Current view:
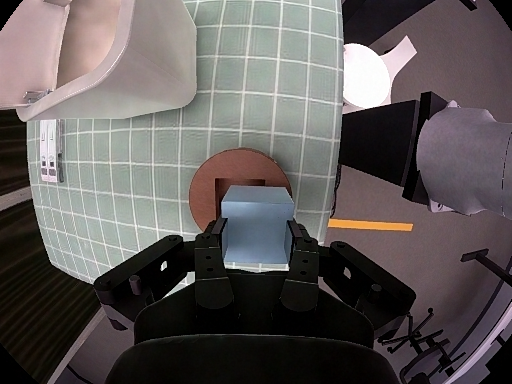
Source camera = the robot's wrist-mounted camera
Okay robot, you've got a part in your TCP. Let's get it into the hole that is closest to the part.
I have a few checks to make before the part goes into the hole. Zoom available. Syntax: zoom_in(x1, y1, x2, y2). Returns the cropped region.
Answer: zoom_in(160, 120, 320, 280)
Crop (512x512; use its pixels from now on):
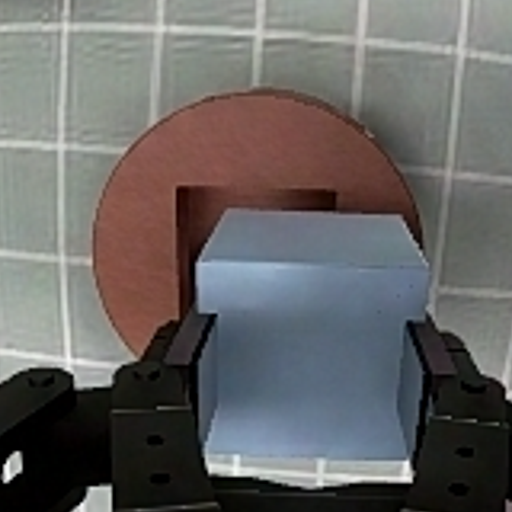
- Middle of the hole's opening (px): [255, 264]
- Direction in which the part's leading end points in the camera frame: [0.01, -0.25, 0.97]
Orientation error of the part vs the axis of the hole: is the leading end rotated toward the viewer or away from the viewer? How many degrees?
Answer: 0°
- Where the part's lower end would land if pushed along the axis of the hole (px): [310, 258]
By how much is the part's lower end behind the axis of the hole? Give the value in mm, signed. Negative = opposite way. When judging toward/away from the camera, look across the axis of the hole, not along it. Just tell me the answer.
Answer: -4.6
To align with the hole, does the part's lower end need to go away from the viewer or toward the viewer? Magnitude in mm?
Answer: 4.6 mm away
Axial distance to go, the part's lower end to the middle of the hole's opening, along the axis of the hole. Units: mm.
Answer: Unclear from this far: probably 26 to 51 mm. A closer look would settle it.
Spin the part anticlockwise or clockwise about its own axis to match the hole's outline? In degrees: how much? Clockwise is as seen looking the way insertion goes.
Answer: 0°
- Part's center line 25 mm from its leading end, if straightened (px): [310, 325]
